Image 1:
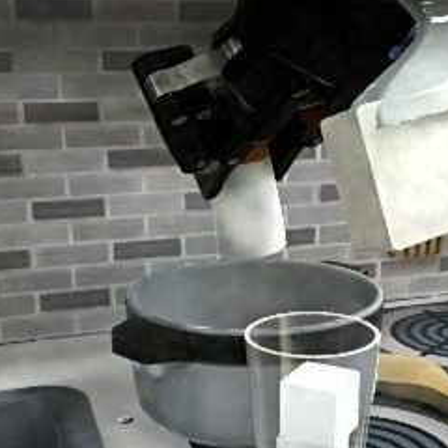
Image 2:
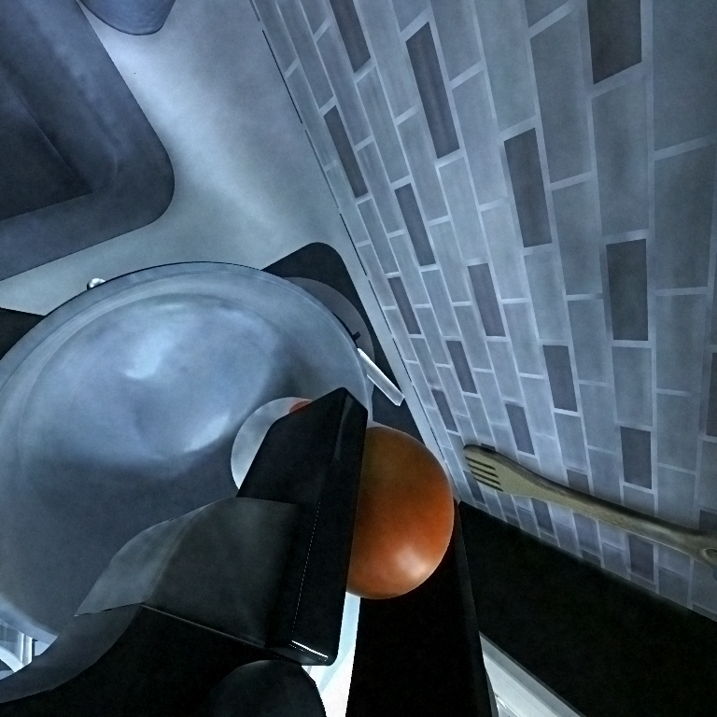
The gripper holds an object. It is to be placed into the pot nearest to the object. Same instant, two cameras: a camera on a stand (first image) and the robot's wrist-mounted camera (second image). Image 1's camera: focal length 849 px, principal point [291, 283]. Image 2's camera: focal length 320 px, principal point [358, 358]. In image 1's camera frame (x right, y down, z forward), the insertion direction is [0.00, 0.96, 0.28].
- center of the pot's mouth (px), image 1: [255, 289]
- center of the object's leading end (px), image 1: [252, 249]
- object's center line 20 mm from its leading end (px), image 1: [246, 210]
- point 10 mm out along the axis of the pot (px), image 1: [255, 269]
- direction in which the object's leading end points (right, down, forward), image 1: [0.12, 0.93, 0.35]
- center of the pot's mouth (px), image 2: [237, 452]
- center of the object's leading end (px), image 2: [287, 451]
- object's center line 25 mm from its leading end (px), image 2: [324, 473]
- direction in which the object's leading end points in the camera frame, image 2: [-0.55, 0.02, 0.83]
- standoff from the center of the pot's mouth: 17.7 mm
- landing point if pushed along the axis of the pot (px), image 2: [263, 436]
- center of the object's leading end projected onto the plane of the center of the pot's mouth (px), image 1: [252, 283]
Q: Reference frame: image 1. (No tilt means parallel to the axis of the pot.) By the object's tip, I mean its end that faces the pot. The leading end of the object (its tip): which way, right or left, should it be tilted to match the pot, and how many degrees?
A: Left, 7°
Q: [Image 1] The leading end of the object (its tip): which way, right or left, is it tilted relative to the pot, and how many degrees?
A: Right, 7°
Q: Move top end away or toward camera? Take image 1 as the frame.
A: away
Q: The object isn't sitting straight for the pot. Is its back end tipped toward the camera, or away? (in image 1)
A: Toward
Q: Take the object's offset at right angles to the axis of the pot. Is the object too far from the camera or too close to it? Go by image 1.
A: Too far from the camera, by 9.9 mm.
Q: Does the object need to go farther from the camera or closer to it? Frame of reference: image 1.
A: Closer to the camera, by 9.9 mm.
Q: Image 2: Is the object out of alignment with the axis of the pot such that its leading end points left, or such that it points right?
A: right
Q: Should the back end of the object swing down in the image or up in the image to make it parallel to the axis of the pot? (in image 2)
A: down
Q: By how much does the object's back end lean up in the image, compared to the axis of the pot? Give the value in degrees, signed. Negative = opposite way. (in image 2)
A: 6
